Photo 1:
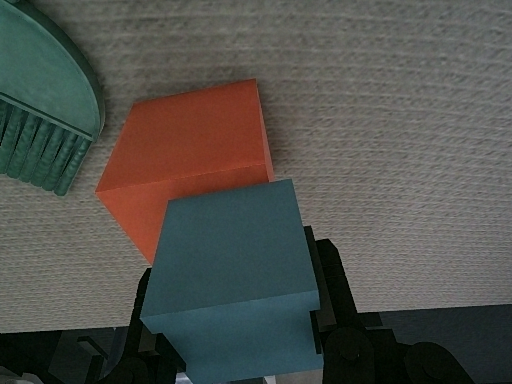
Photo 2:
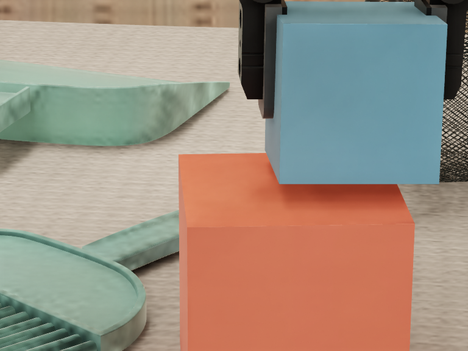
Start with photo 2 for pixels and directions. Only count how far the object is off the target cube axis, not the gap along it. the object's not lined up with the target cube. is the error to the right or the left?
to the right
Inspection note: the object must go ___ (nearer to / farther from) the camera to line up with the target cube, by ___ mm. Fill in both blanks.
Nearer to, 4 mm
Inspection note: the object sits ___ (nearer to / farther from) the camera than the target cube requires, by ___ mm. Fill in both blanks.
Farther from, 4 mm
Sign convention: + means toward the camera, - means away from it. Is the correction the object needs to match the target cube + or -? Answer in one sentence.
The correction is +.
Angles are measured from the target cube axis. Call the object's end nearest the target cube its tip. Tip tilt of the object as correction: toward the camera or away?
As correction, the tip should be tilted 6° away from the camera.
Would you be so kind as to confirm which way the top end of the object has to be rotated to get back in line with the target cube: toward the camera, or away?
Toward
